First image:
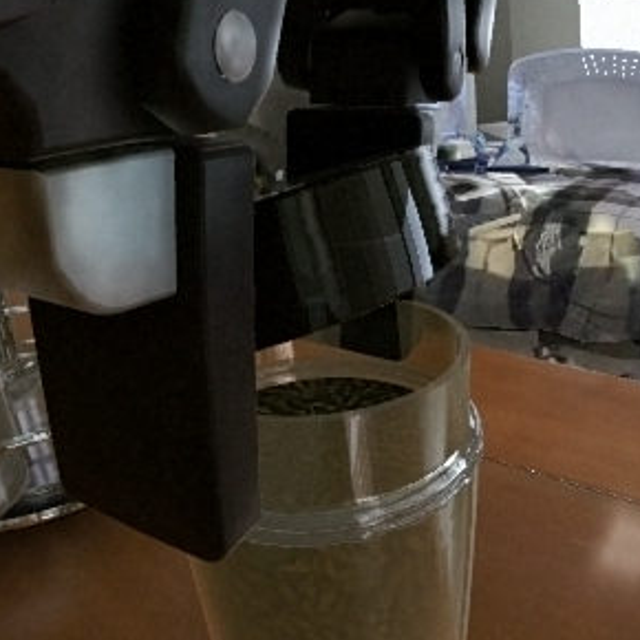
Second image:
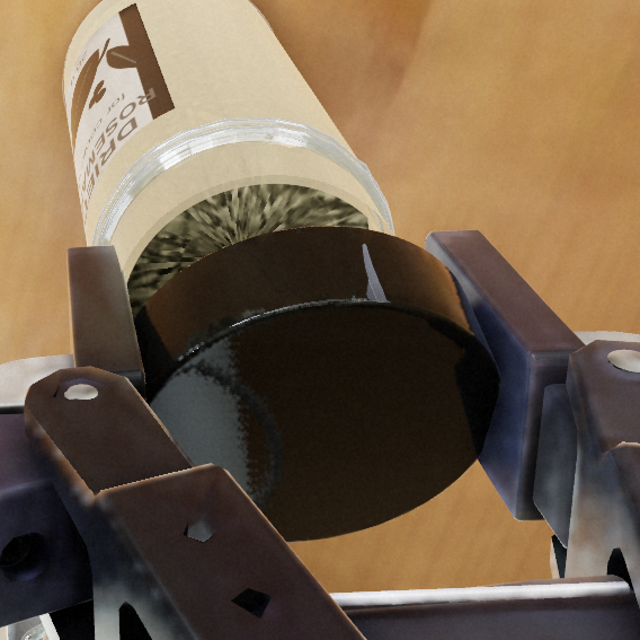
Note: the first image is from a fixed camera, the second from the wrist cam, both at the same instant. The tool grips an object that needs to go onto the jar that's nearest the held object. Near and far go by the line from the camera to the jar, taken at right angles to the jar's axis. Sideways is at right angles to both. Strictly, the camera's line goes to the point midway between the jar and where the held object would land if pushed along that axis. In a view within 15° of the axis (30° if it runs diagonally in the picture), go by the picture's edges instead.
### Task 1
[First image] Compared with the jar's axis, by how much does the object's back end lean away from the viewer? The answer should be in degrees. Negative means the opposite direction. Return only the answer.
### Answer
7.1

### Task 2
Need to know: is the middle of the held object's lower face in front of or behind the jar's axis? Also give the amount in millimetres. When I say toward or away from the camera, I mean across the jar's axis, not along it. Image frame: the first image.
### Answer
In front, 1.1 mm

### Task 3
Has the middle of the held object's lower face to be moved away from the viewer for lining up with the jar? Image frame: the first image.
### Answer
Yes

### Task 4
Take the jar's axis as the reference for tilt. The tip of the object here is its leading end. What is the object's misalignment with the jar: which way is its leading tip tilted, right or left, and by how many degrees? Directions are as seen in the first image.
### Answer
Right, 12.5 degrees

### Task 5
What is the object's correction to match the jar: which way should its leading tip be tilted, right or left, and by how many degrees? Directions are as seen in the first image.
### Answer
Left, 12.5 degrees
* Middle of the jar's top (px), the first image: [313, 343]
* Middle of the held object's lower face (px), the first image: [279, 295]
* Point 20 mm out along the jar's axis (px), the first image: [299, 186]
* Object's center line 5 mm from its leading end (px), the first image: [266, 256]
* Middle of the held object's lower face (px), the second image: [293, 356]
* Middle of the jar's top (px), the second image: [261, 310]
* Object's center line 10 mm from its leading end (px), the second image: [311, 418]
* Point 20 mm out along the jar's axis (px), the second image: [296, 401]
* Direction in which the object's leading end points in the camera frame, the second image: [-0.06, -0.62, 0.79]
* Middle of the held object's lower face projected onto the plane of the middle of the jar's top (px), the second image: [281, 326]
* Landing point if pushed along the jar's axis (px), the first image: [285, 349]
